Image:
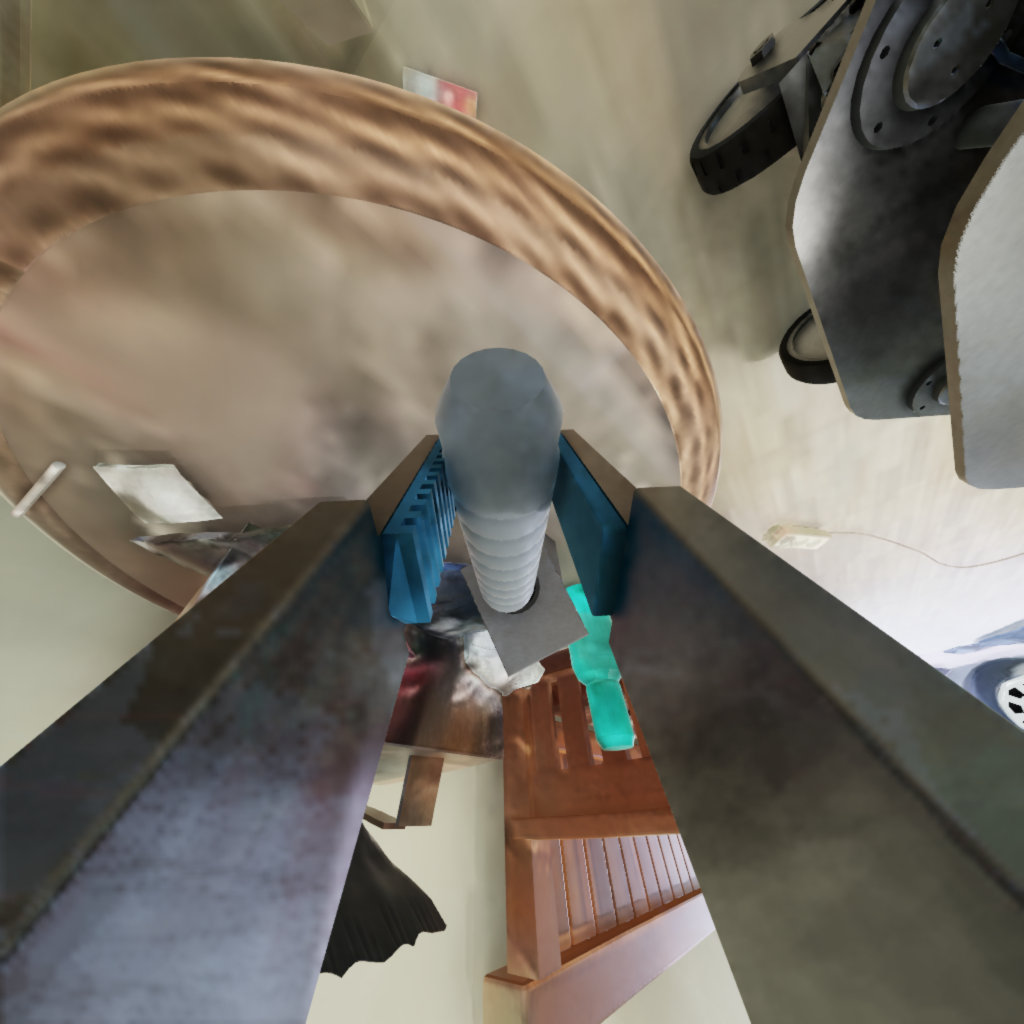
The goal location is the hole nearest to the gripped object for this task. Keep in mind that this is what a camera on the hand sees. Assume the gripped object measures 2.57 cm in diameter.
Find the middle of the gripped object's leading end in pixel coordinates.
[507, 586]
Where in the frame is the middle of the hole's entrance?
[513, 586]
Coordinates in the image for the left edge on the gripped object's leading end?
[481, 586]
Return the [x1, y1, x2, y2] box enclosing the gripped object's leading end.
[481, 562, 532, 613]
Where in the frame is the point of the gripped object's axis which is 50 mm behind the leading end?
[505, 545]
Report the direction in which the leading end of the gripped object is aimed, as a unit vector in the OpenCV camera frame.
[0.00, 0.50, 0.87]
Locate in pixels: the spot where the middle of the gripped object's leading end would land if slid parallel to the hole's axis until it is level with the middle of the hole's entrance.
[507, 586]
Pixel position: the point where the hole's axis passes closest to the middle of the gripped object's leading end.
[512, 586]
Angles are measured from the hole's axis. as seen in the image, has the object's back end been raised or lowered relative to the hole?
it's been raised.
